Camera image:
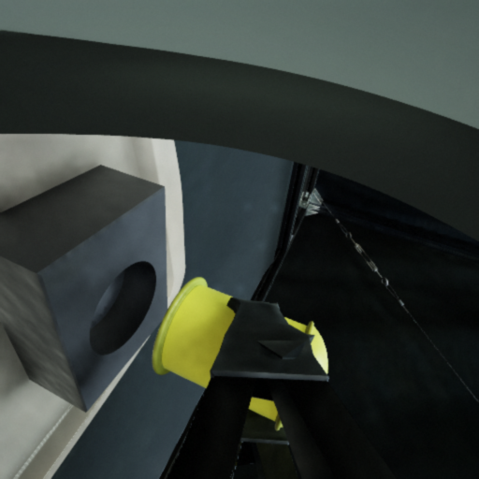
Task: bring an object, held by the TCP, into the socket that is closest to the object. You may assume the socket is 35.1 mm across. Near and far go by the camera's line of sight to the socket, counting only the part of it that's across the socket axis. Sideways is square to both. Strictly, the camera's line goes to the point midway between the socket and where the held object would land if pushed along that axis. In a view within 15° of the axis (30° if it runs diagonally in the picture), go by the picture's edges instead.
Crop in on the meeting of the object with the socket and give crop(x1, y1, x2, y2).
crop(20, 200, 240, 420)
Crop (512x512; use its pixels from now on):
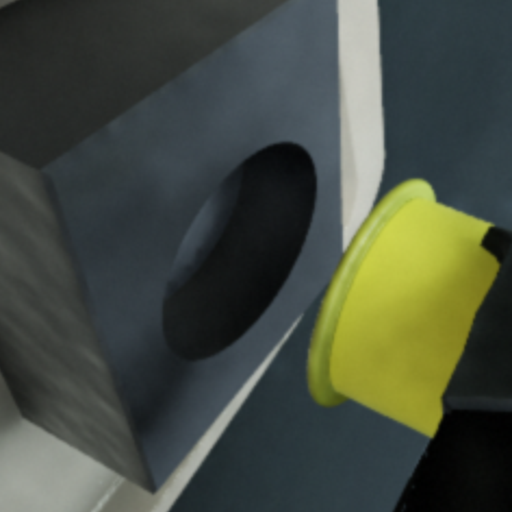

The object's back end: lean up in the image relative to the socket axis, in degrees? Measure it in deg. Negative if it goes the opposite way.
1

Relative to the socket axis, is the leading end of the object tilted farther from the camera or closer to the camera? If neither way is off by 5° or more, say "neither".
neither

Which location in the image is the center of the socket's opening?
[249, 249]

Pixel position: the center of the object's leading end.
[374, 287]

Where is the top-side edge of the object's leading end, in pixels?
[422, 181]

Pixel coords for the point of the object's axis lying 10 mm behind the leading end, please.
[434, 313]

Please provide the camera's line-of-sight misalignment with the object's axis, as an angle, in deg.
71

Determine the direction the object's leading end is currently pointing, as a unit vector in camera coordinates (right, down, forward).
[-0.91, -0.31, 0.26]

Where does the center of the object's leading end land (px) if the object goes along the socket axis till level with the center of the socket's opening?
[256, 233]

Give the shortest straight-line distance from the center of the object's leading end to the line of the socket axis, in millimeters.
2.6
